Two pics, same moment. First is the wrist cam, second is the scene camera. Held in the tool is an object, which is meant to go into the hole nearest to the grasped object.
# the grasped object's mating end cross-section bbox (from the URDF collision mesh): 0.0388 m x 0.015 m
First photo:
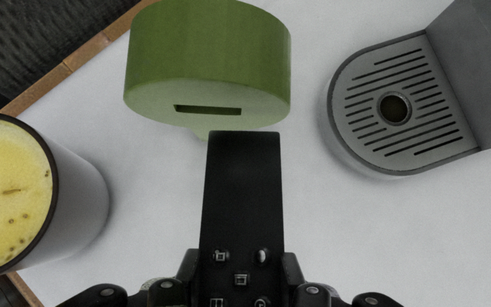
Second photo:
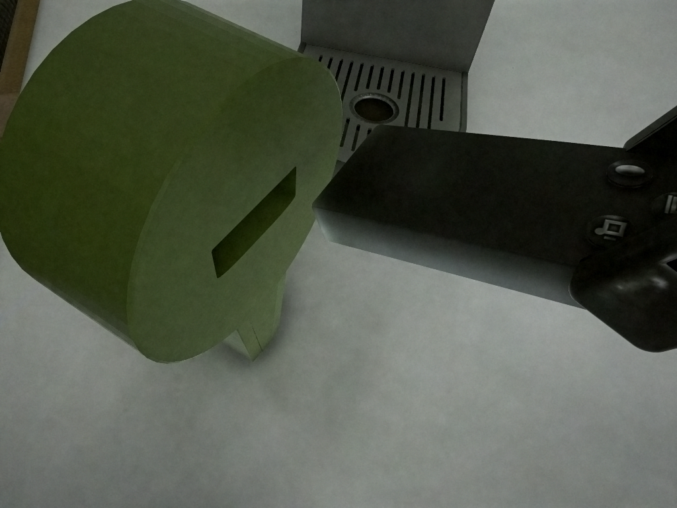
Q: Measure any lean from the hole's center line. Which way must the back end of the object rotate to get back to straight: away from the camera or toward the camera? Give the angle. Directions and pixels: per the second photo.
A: Away from the camera, 17°
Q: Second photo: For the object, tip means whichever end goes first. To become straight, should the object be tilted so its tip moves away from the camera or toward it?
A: It should be tilted so its tip moves toward the camera.
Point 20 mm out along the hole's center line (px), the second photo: (314, 253)
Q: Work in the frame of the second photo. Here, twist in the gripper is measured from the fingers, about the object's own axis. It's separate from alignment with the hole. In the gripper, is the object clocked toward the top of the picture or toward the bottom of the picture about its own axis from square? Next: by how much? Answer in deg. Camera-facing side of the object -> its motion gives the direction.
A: 1° down
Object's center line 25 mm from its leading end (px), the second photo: (428, 196)
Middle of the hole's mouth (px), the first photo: (208, 110)
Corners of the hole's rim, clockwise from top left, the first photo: (172, 104), (241, 108), (240, 115), (176, 112)
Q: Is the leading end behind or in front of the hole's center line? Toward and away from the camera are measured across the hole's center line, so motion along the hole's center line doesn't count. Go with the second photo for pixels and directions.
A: Behind
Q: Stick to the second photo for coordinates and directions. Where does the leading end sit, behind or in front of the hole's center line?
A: Behind
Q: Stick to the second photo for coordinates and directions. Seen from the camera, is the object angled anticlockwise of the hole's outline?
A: Yes
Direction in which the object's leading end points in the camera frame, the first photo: [0.02, -0.85, 0.53]
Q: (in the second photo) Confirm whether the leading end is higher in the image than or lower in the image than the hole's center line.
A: Higher
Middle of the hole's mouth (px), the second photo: (258, 222)
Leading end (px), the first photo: (244, 138)
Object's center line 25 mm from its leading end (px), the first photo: (243, 177)
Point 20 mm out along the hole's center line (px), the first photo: (206, 143)
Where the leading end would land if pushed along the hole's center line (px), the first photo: (245, 107)
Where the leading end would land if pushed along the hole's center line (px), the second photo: (300, 155)
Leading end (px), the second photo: (351, 181)
